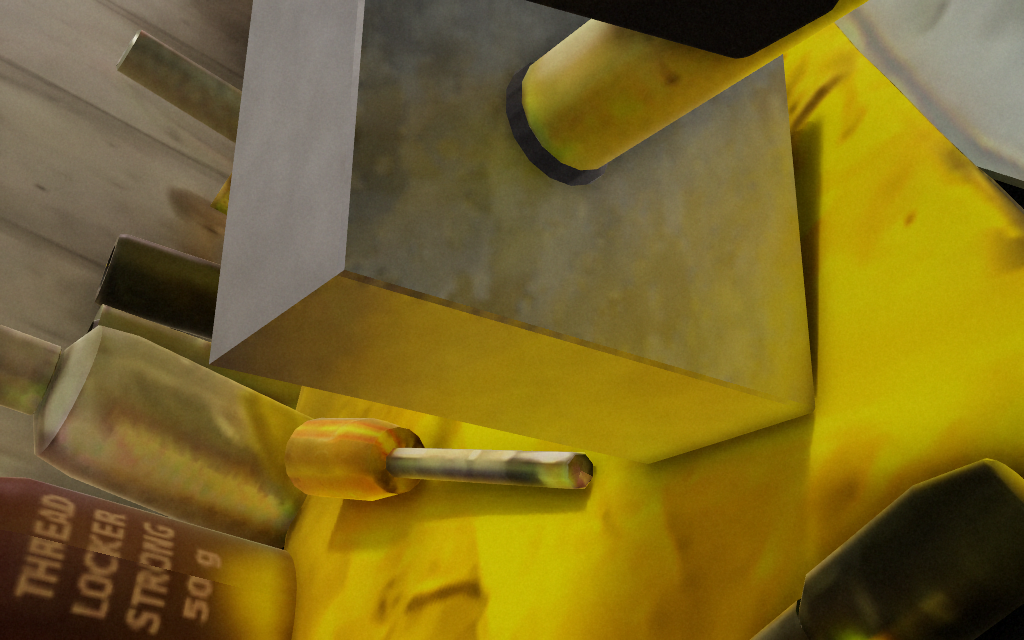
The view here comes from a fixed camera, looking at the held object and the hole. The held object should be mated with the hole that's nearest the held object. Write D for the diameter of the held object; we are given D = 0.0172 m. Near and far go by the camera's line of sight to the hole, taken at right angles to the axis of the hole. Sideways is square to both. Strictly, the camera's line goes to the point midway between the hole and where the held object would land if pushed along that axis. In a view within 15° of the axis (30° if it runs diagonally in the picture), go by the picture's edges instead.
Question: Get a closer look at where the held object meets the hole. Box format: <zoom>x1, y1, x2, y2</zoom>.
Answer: <zoom>450, 30, 750, 330</zoom>
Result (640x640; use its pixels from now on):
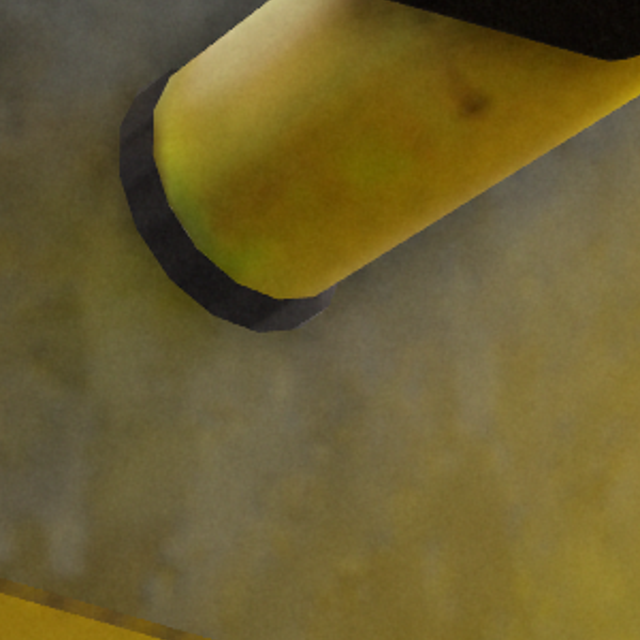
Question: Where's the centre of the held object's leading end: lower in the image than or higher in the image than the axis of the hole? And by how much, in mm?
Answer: higher, 0.3 mm
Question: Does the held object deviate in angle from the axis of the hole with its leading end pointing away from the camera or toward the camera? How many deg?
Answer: toward, 1°
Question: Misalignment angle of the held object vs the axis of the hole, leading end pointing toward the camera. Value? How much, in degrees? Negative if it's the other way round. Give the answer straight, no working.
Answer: 1
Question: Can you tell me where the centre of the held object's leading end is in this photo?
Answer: [250, 182]
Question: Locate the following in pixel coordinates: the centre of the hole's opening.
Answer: [235, 199]
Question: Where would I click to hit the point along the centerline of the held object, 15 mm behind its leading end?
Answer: [404, 75]
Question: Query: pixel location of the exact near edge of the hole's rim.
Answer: [152, 256]
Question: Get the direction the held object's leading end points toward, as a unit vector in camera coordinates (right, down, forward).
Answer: [-0.60, 0.31, 0.74]
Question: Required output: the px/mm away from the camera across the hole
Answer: 10.0
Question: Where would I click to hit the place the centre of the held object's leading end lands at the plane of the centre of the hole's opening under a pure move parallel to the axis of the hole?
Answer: [233, 194]
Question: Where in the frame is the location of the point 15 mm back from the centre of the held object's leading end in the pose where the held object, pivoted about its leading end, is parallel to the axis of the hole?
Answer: [401, 76]
